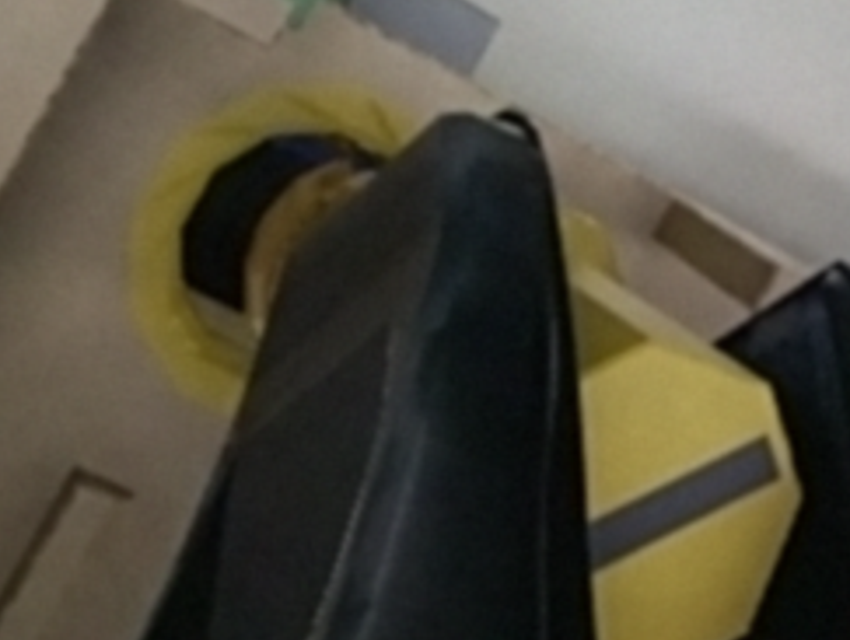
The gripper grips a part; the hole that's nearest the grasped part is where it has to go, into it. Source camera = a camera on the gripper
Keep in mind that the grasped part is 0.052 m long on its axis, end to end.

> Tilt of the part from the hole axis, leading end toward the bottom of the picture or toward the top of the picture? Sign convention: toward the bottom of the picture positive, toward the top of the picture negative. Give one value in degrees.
-1
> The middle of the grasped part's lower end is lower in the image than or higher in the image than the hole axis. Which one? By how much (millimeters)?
1 mm higher
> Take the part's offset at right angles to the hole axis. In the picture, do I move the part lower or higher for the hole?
Move it lower in the picture.
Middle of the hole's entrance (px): [307, 258]
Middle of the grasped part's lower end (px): [353, 274]
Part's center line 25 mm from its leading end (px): [470, 375]
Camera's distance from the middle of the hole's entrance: 19.4 cm
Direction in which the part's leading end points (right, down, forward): [-0.39, -0.18, 0.90]
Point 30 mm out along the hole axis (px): [393, 370]
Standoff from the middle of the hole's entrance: 10 mm
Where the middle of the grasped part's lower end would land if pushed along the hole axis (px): [327, 242]
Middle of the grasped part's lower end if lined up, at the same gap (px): [333, 291]
